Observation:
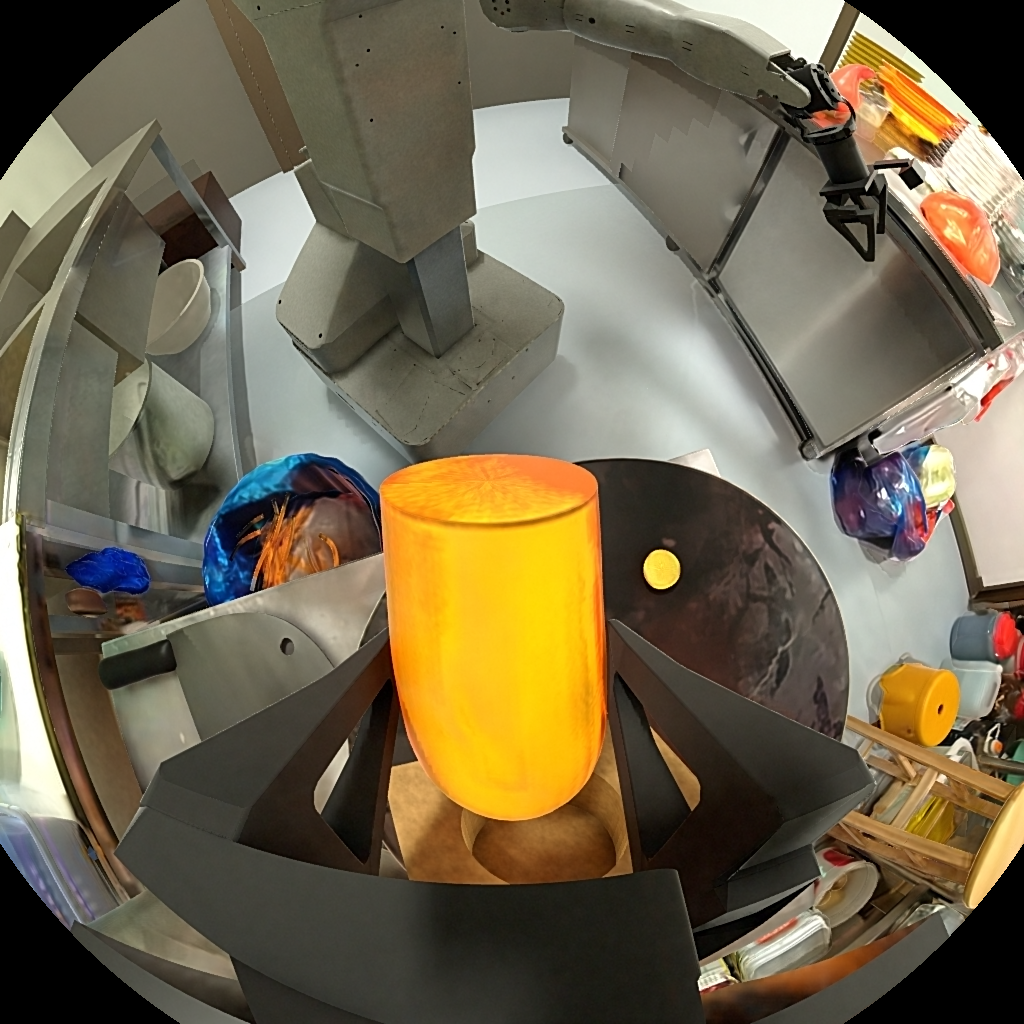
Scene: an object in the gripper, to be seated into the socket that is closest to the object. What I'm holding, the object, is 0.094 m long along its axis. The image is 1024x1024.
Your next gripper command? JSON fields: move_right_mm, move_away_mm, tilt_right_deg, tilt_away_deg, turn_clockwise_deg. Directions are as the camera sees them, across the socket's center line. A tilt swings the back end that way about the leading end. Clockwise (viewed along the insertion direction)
{"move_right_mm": 11.8, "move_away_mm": -7.2, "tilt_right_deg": 0, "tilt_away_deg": 0, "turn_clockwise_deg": 0}

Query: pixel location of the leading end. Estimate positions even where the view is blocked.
x=508, y=762

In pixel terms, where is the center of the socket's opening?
x=544, y=823

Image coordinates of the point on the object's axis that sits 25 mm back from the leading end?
x=503, y=714

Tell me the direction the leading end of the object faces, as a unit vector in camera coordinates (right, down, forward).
[0.04, 0.93, 0.37]

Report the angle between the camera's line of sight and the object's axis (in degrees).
34

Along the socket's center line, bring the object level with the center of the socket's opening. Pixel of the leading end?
x=512, y=808

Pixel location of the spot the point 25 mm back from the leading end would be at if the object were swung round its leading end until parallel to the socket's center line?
x=503, y=714
